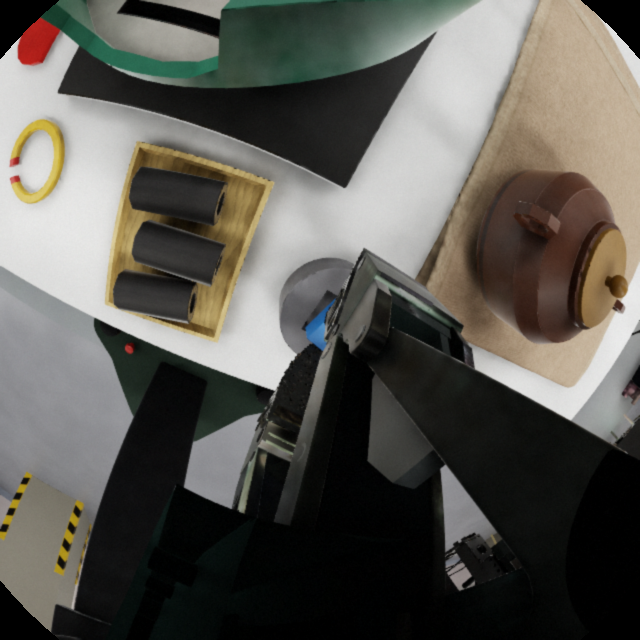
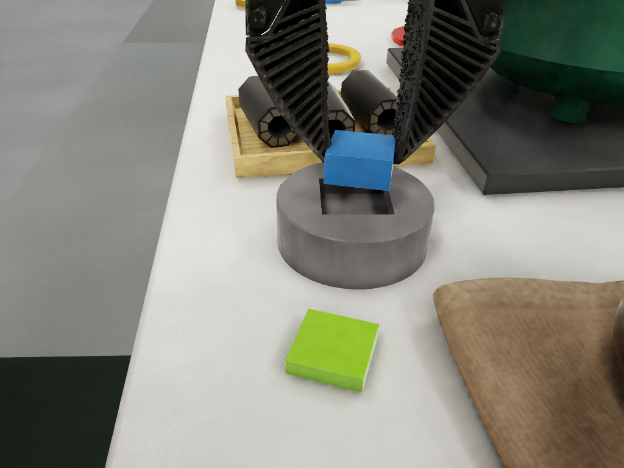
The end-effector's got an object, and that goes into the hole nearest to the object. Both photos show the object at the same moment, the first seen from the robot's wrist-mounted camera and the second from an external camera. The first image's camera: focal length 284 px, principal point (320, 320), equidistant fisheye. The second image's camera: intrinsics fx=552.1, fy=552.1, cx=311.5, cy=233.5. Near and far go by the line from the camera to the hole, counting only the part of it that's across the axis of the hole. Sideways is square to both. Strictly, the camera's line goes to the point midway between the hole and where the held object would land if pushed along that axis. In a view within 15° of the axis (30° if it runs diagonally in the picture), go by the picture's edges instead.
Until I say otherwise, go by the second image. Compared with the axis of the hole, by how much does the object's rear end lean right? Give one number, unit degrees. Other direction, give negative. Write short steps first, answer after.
Leading end at (359, 173)
10 mm back along its center line: (361, 149)
If it were straight, that would be at (361, 149)
The difference has a component of 0.2 px right
At about 2.71 px/mm, that's 0.2 / 2.71 = 0.1 mm
Its rear end leans asin(0.1 / 10) = 1° that way, so its leading end points left
Answer: 1
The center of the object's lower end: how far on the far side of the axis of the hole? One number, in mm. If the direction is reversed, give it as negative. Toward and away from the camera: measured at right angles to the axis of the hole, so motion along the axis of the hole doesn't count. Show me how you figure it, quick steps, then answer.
The second image: leading end at (359, 173), hole at (355, 195)
The first image: leading end at (336, 325), hole at (333, 320)
Let g be the gap along the axis, d the offset away from the second image's camera, and s the offset to the right in the second image
s ≈ 1.2 mm
In the second image it looks 8.4 mm out along the axis: 0.86 g + 0.51 d = 8.4
In the first image it looks 3.2 mm out along the axis: 0.5 g - 0.75 d - 0.42 s = 3.2
Solving: g = 9.1 mm, d = 1.1 mm
Answer: 1.1
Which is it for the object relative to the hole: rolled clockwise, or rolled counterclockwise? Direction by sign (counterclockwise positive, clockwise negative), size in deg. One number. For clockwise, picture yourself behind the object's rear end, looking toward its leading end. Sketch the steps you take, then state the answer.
Across its leading end, its midline runs from (328, 170) to (391, 177)
Matched to the hole, that would run from (328, 173) to (391, 174)
So it's rolled about 12° clockwise
Answer: -12
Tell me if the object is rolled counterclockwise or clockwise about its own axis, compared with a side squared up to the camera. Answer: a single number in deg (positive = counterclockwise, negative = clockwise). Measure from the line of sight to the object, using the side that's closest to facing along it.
-4
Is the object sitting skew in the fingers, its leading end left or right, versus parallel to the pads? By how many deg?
0°
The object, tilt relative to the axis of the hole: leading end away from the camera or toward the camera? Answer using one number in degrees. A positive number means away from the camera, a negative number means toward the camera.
-3
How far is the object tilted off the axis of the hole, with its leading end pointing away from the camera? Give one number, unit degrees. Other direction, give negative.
-3
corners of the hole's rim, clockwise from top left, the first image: (327, 290), (366, 312), (339, 347), (301, 328)
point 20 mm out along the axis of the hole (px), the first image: (341, 338)
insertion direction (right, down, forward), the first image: [-0.14, -0.47, 0.87]
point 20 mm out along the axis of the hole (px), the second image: (358, 148)
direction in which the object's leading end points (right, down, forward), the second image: [-0.03, 0.85, 0.53]
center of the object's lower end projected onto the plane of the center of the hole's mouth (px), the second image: (358, 194)
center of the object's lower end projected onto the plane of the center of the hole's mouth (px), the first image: (333, 317)
